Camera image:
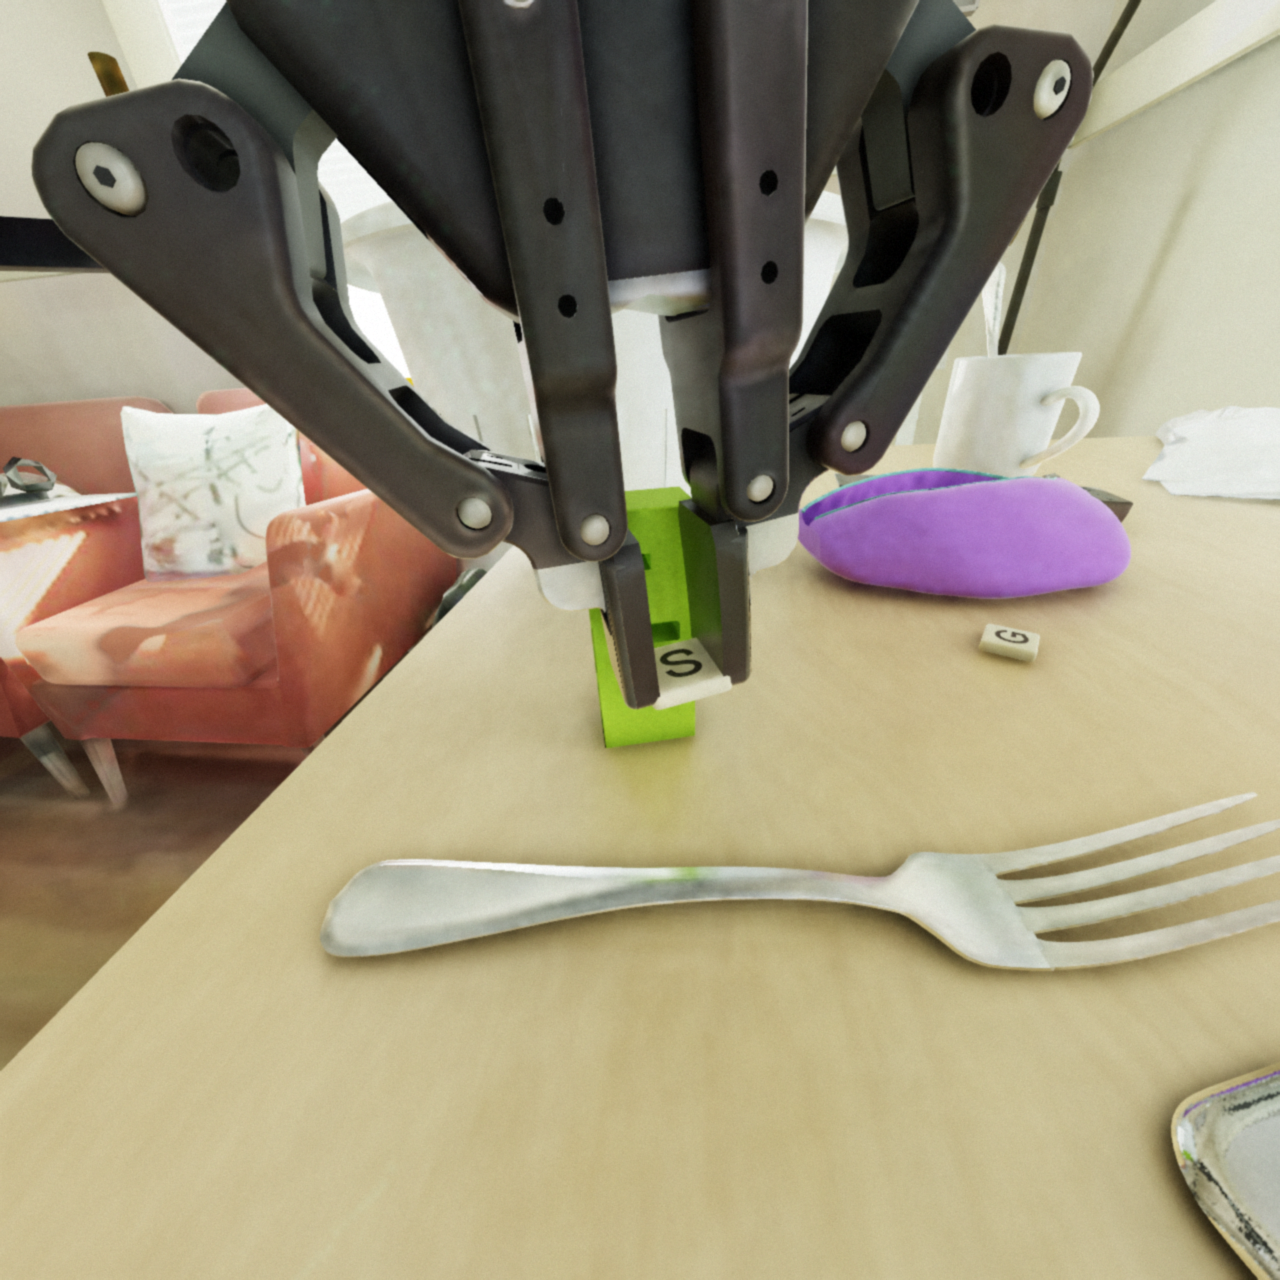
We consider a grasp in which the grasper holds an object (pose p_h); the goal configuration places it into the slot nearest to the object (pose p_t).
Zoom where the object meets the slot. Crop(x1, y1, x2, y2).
crop(570, 550, 730, 710)
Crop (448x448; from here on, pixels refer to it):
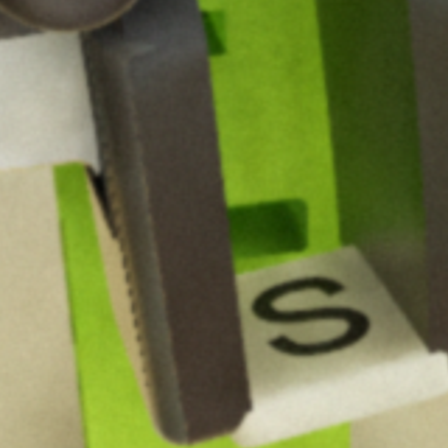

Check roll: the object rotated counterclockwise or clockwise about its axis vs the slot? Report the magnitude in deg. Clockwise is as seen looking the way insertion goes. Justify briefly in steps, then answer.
Across its leading end, its midline runs from (179, 308) to (376, 256)
Matched to the slot, that would run from (178, 299) to (377, 265)
So it's rolled about 6° counterclockwise
=> 6° counterclockwise

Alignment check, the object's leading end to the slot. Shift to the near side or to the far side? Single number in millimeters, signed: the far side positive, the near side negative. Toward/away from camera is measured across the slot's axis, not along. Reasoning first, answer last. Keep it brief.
Leading end at (279, 282), slot at (212, 235)
Gap along the axis ≈ 20.3 mm
Pushed straight in, it lands at (238, 182)
Its miss has a component of 40.3 px to the near side
Scale that way ≈ 8.3 px/mm
Offset = 40.3 / 8.3 = 4.9 mm
=> 4.9

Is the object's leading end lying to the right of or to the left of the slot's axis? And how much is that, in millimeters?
4.5 mm right

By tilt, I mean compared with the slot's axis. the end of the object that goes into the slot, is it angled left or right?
left

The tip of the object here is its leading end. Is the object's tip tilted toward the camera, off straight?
Yes.

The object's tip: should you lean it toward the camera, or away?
away
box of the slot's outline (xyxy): [113, 197, 308, 274]
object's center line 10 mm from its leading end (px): (313, 341)
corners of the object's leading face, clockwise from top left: (175, 286), (374, 234), (378, 277), (184, 329)
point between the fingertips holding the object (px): (306, 345)
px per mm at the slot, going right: 9.4
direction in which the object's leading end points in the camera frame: [-0.23, -0.48, 0.84]
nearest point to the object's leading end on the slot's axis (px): (248, 340)
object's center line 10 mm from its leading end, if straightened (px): (303, 342)
